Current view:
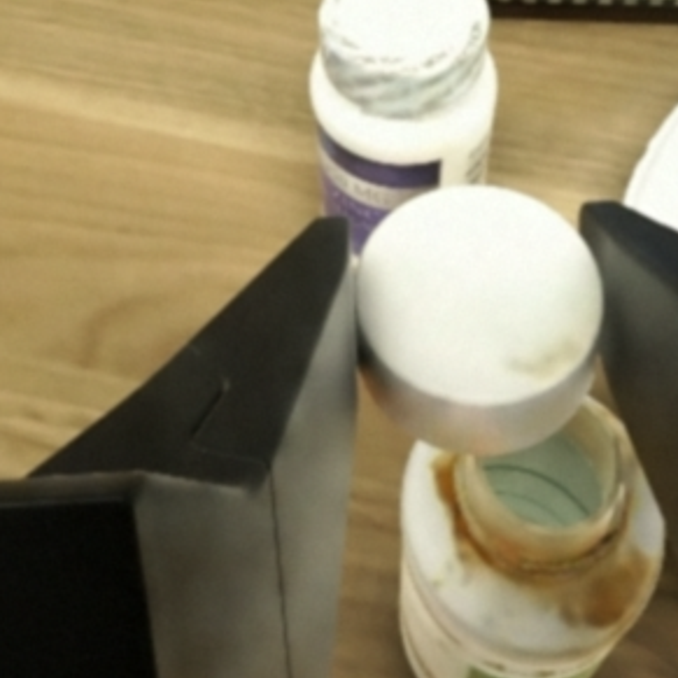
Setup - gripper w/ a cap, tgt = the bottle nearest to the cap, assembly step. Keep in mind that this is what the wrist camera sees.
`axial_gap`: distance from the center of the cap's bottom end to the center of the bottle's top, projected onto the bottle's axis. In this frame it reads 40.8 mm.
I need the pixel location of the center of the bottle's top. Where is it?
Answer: (547, 454)
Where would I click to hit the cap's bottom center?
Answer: (473, 335)
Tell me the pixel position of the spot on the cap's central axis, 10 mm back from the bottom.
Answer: (476, 286)
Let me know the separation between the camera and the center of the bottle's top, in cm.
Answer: 15.2 cm
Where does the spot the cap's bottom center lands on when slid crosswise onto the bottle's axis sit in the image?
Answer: (588, 320)
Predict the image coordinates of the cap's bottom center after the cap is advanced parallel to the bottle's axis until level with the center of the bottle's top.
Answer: (456, 467)
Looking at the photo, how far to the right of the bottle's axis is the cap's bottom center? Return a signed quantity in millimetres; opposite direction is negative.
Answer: -12.1
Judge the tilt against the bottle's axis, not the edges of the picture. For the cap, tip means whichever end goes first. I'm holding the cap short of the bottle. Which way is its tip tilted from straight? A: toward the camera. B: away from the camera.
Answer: A
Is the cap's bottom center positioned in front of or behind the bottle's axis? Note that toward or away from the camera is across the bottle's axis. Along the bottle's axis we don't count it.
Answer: in front
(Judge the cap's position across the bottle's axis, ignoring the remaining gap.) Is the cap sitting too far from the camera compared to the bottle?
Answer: No
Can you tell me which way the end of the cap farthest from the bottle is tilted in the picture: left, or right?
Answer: Left
